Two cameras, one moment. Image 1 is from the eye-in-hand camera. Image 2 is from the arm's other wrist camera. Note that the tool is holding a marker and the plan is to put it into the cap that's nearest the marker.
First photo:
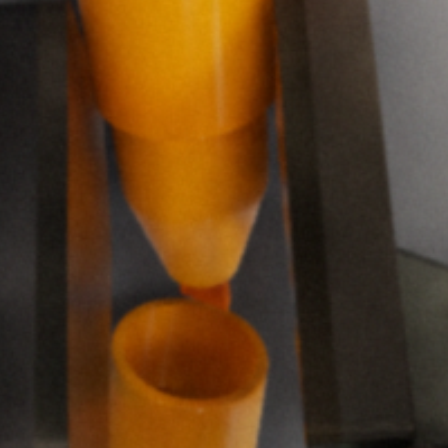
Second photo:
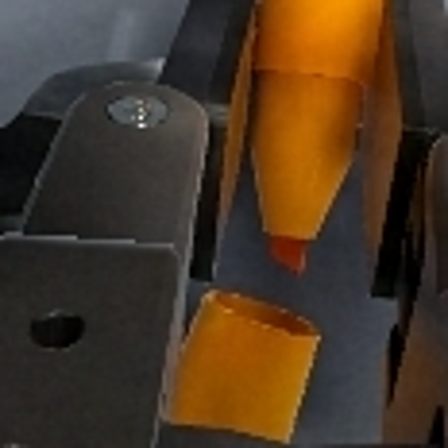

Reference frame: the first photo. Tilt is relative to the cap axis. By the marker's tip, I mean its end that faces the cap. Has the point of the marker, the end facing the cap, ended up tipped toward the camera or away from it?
Away from it
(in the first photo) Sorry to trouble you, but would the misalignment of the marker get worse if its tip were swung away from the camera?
Yes
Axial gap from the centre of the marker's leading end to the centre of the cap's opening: 5.8 mm
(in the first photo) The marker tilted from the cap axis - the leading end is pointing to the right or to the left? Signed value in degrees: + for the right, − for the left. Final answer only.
+11
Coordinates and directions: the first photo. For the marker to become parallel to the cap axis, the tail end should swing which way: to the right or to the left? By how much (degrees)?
Right, 11°
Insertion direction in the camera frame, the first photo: [-0.10, 0.84, 0.53]
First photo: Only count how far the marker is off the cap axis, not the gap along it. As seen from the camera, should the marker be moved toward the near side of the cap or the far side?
near
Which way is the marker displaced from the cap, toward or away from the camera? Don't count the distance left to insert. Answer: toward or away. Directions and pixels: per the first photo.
away
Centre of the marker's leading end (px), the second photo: (288, 272)
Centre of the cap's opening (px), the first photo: (189, 350)
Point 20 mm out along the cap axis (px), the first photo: (217, 193)
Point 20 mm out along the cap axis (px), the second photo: (314, 166)
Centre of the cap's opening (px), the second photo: (262, 313)
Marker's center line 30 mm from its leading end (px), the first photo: (188, 49)
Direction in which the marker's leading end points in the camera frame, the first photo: [0.11, 0.84, 0.54]
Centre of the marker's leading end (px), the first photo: (212, 303)
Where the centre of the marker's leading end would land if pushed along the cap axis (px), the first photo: (204, 347)
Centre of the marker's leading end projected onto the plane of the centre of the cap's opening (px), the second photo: (273, 315)
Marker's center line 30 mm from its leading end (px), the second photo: (320, 49)
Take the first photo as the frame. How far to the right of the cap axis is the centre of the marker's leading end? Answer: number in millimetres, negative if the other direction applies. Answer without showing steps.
+1.4
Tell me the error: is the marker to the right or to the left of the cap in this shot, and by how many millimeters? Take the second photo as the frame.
To the right, 1.4 millimeters
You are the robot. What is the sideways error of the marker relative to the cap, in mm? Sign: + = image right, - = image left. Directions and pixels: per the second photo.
+1.4 mm
